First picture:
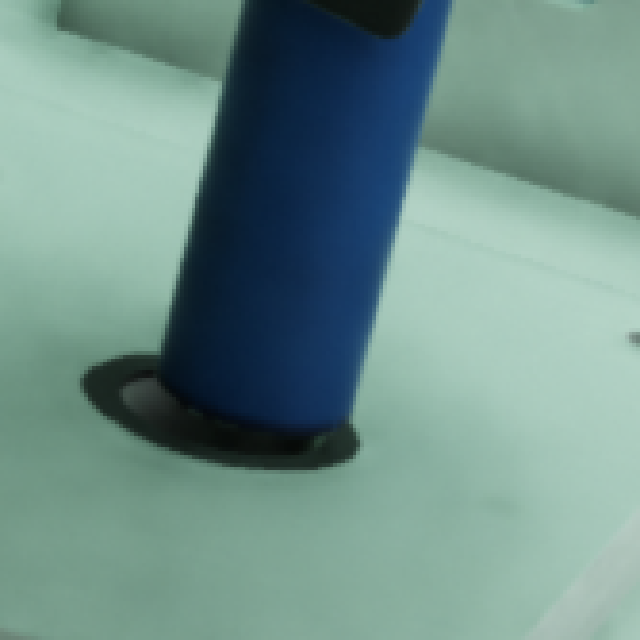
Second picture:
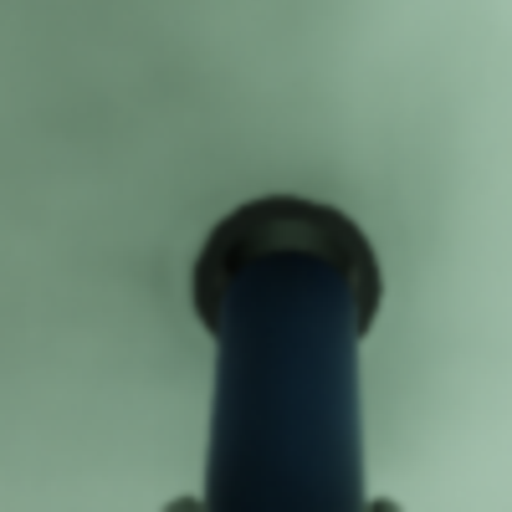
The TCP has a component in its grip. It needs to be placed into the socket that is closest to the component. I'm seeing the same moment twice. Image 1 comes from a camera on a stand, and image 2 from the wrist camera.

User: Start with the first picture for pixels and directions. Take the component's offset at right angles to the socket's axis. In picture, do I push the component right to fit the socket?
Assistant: No
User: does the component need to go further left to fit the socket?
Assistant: yes
